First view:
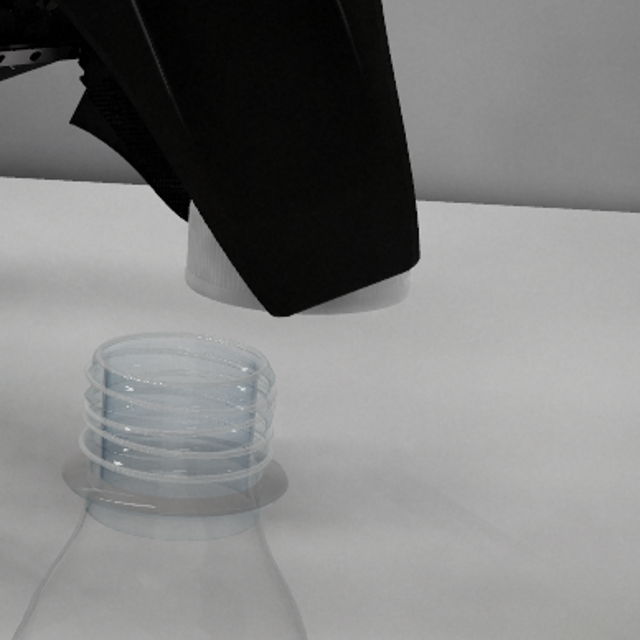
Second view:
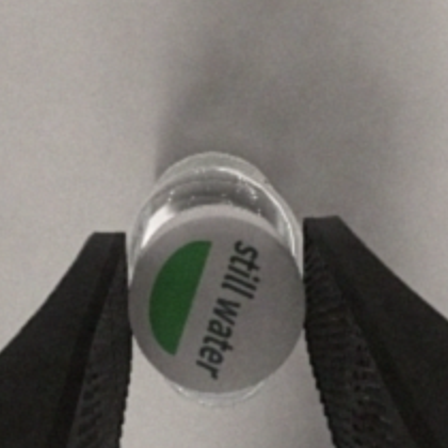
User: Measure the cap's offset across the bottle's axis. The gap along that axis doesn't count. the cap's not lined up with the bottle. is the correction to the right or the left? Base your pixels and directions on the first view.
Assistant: to the left
